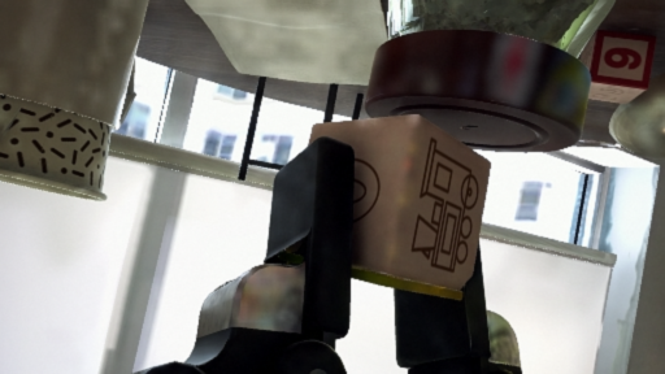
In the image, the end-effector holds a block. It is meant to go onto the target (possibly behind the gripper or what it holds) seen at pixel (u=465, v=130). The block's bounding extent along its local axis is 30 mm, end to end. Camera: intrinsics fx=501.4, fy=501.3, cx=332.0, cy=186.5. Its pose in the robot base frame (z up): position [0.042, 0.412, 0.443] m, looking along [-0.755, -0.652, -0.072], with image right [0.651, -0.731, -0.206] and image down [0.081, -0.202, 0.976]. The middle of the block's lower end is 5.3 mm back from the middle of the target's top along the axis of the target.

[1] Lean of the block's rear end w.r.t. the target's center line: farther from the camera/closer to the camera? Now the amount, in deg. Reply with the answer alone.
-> 5.1 degrees closer
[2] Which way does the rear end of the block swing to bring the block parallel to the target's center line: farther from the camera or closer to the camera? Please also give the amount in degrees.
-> 5.1 degrees farther
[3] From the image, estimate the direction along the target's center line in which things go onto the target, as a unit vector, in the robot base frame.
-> [0.00, 0.00, -1.00]
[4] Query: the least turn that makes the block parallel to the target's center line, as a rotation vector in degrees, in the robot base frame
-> [4, -3, 0]
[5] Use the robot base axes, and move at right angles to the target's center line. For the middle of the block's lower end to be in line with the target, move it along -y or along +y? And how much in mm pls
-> 10.4 mm -y
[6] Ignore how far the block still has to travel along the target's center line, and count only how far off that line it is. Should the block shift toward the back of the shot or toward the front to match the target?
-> Toward the back
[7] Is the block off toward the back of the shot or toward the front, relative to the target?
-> Toward the front
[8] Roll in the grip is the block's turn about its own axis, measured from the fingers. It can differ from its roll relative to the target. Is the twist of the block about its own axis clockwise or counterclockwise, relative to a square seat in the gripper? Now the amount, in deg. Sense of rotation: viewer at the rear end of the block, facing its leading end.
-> 12.3 degrees clockwise
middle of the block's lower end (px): (401, 141)
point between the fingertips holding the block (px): (372, 180)
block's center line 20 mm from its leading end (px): (382, 232)
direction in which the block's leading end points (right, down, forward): [0.22, -0.96, 0.16]
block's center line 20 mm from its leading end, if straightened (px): (383, 233)
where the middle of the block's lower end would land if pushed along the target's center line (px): (406, 117)
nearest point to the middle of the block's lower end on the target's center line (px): (460, 154)
